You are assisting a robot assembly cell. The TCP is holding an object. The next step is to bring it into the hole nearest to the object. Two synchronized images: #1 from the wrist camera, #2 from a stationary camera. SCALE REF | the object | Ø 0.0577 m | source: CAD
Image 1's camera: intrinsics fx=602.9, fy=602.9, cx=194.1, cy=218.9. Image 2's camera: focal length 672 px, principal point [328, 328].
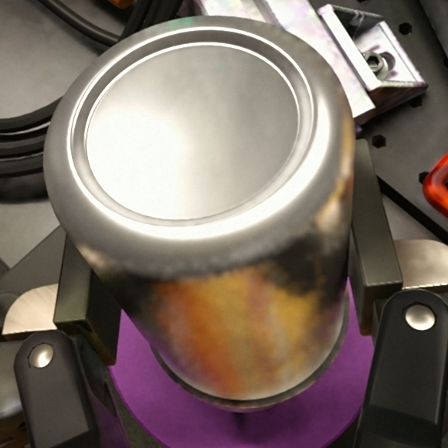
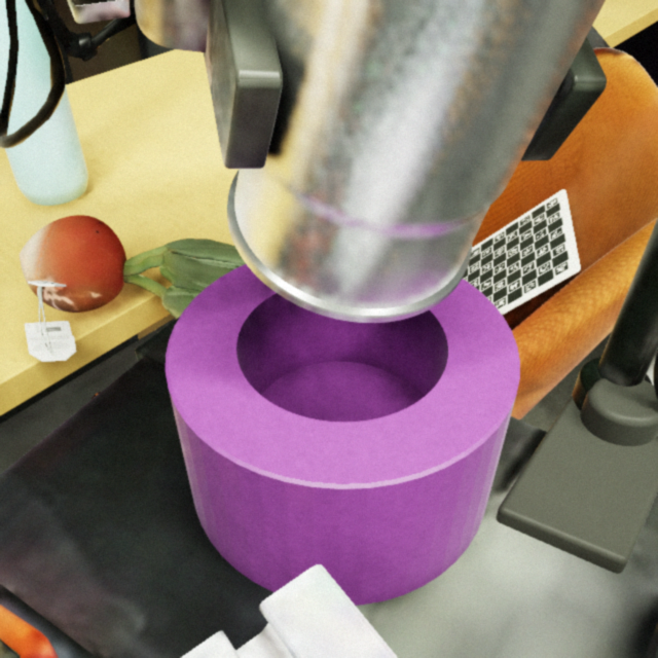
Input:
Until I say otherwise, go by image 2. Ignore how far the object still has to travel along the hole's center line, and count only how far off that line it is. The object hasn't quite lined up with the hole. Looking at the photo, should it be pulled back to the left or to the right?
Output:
It should be pulled back to the left.
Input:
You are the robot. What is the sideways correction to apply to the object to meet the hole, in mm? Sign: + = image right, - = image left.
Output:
-1.7 mm
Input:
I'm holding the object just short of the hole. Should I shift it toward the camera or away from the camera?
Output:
I should shift it away from the camera.
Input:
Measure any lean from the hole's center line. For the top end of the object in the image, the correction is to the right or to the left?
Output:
left
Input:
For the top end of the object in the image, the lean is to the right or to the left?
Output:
right
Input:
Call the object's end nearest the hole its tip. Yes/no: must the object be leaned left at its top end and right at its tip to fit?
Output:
yes
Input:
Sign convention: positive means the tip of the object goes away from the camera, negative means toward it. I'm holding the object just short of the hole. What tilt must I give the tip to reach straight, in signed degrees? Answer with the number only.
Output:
-14.2
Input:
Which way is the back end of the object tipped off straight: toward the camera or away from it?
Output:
The back end is tipped toward the camera.
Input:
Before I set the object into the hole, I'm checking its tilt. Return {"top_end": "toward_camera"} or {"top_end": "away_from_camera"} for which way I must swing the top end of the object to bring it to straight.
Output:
{"top_end": "away_from_camera"}
